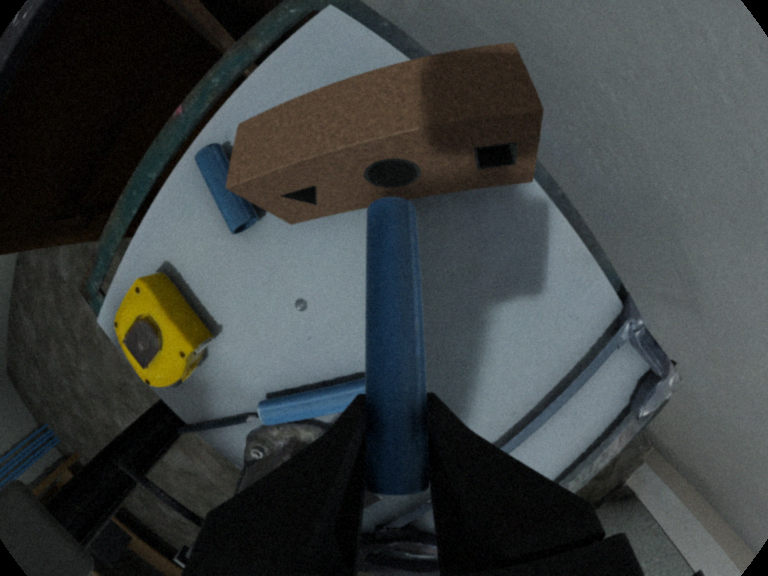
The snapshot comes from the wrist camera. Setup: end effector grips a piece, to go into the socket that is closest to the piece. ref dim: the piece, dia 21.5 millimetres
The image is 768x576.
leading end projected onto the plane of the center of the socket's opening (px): [389, 179]
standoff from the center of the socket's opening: 17 mm

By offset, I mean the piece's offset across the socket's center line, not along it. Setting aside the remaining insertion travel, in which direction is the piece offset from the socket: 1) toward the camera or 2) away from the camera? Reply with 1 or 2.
2

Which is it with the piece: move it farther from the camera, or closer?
Move it closer to the camera, 4 mm.
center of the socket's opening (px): [392, 174]

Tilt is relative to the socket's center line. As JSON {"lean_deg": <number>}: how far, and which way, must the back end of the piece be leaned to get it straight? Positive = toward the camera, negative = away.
{"lean_deg": -12}

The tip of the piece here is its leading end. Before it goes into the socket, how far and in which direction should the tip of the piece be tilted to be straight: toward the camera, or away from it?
12° toward the camera
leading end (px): [391, 211]
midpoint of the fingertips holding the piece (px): [396, 406]
